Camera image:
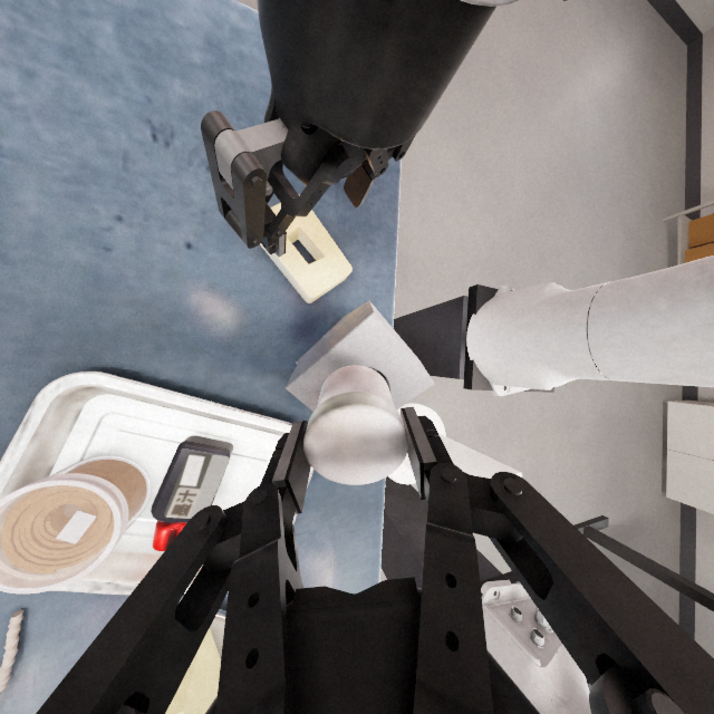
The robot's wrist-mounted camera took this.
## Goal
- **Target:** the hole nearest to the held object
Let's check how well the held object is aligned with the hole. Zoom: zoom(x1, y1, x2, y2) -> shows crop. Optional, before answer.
zoom(220, 310, 430, 520)
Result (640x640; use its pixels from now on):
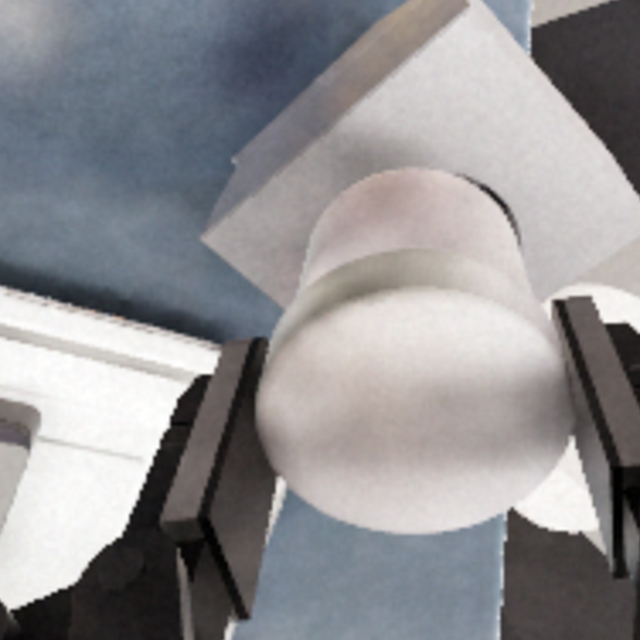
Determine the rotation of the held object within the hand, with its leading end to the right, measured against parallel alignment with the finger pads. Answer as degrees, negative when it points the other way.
0.1
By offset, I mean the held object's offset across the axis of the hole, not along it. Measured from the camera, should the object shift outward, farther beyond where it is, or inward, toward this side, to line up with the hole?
Outward
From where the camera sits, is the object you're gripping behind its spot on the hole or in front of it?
In front
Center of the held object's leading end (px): (413, 257)
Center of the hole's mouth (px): (429, 252)
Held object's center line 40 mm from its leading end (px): (415, 385)
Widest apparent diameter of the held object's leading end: 203 px
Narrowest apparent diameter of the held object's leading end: 171 px
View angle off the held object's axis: 33.4°
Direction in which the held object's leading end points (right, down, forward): [-0.02, -0.40, 0.91]
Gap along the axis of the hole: 34.0 mm
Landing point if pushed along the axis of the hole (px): (412, 187)
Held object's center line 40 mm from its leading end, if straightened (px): (414, 385)
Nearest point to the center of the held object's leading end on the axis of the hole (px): (434, 330)
